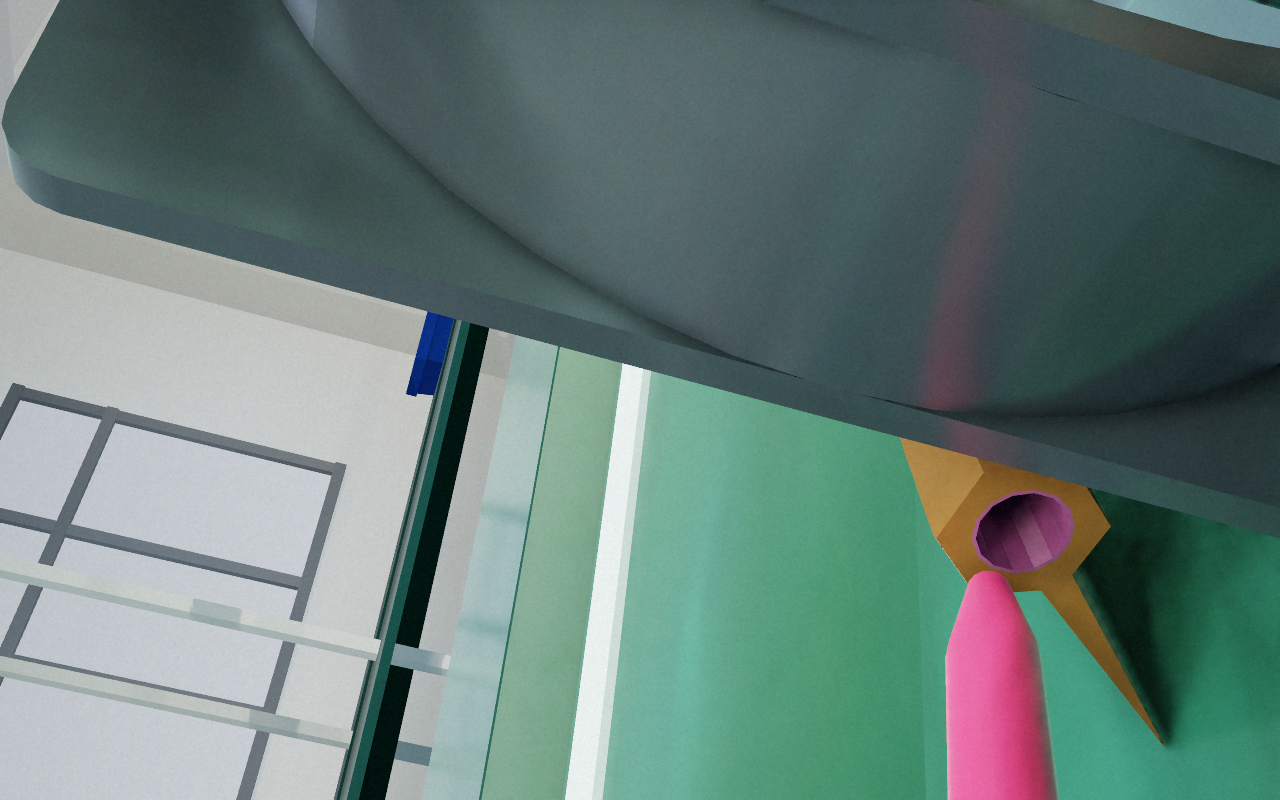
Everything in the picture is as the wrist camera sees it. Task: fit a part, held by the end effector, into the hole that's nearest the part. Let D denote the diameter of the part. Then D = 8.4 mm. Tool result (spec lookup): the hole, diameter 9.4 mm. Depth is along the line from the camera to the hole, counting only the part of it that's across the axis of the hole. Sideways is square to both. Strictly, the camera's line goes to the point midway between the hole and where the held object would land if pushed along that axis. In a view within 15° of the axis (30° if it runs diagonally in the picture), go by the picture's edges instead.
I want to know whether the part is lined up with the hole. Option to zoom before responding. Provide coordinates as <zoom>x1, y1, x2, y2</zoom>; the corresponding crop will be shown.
<zoom>810, 360, 1230, 780</zoom>
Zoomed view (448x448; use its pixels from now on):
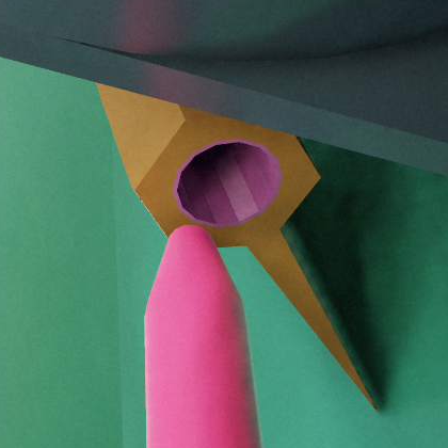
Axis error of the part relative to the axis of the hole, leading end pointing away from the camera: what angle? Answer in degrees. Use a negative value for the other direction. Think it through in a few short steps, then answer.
Leading end at [190, 243]
20 mm back along its center line: [200, 381]
If it were straight, that would be at [250, 400]
The difference has a component of 30.1 px nearer to the camera
At about 9.26 px/mm, that's 30.1 / 9.26 = 3.3 mm
Its tail end leans asin(3.3 / 20) = 9° that way, so its leading end points further from the camera
Answer: +9
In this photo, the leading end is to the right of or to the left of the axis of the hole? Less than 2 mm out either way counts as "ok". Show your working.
Leading end at [190, 243], hole at [227, 183]
Gap along the axis ≈ 5.3 mm
Pushed straight in, it lands at [177, 208]
Its miss has a component of 56.2 px to the left
Scale that way ≈ 10.9 px/mm
Offset = 56.2 / 10.9 = 5.2 mm
Answer: Left
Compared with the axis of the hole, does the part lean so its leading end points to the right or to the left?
Right
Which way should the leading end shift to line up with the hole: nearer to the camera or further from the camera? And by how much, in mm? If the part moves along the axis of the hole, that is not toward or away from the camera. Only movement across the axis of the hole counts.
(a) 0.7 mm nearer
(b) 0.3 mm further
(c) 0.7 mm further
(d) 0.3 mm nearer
a
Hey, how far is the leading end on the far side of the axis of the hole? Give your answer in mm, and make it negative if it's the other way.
+0.7
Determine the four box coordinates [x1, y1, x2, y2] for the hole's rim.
[177, 143, 277, 223]
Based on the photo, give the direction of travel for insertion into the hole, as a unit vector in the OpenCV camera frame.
[-0.02, -0.50, 0.86]
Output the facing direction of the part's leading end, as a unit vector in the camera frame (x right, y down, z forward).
[0.19, -0.42, 0.89]
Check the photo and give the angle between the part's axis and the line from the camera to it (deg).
33 deg
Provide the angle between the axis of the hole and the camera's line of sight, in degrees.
39 deg
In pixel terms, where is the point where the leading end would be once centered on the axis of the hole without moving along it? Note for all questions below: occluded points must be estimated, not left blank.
[242, 218]
